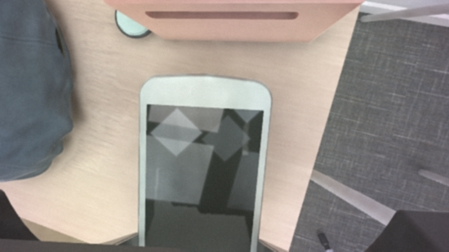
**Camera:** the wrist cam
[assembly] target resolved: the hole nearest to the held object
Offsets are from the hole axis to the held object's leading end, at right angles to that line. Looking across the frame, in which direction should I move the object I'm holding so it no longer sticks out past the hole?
To the right.

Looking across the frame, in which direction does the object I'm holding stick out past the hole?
To the left.

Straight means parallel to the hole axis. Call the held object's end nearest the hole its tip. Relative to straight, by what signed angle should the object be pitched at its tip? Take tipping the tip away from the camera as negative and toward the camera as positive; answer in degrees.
-5.6°

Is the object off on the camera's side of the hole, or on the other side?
the other side
